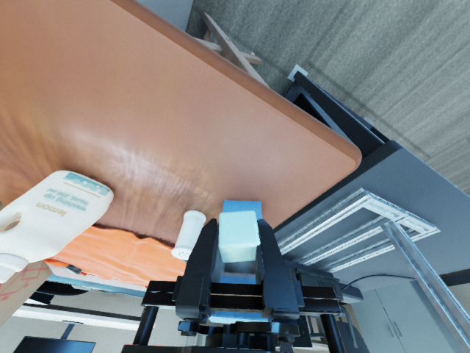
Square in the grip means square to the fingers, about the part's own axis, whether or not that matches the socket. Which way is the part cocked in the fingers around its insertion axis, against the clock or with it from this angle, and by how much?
Against the clock, 5°
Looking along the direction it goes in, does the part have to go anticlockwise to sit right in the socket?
No
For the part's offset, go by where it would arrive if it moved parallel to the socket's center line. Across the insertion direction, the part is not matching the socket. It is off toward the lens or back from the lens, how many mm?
Toward the lens, 4.5 mm.
